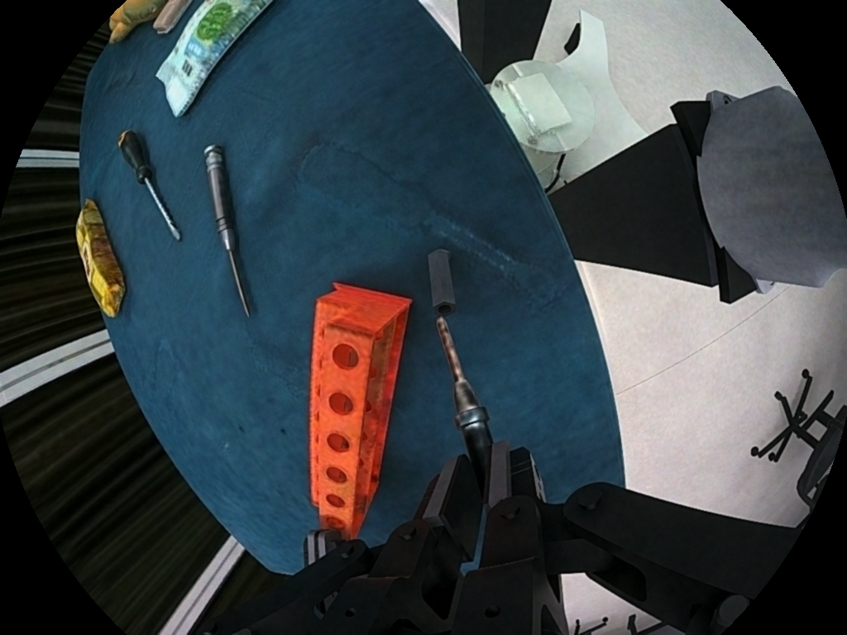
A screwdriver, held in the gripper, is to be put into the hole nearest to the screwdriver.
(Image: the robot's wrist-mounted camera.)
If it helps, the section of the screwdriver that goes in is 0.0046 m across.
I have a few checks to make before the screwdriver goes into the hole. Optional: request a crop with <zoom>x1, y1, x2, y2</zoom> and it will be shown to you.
<zoom>390, 280, 490, 380</zoom>
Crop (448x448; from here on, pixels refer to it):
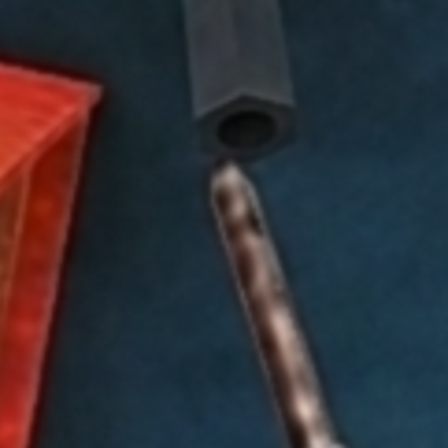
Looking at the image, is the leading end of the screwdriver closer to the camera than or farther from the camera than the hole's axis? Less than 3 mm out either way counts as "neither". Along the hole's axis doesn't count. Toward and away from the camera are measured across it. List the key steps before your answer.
Leading end at (222, 163), hole at (247, 130)
Gap along the axis ≈ 5.1 mm
Pushed straight in, it lands at (218, 126)
Its miss has a component of 7.6 px closer to the camera
Scale that way ≈ 5.83 px/mm
Offset = 7.6 / 5.83 = 1.3 mm
So: neither
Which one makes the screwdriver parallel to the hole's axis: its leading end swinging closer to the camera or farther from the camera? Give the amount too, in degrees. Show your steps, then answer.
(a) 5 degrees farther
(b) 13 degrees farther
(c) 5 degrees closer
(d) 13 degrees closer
If it were straight, the screwdriver would be seen about 53° from end-on
It's seen about 58° from end-on
Its tail end leans 58 - 53 = 5° farther from the camera, so its leading end points closer to the camera
So: a
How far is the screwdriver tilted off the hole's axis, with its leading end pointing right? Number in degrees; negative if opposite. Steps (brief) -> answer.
Leading end at (222, 163)
30 mm back along its center line: (305, 419)
If it were straight, that would be at (250, 419)
The difference has a component of 55.0 px right
At about 10.69 px/mm, that's 55.0 / 10.69 = 5.1 mm
Its tail end leans asin(5.1 / 30) = 10° that way, so its leading end points left
So: -10
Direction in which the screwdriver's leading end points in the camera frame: [-0.23, -0.81, 0.54]
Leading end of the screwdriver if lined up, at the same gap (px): (251, 167)
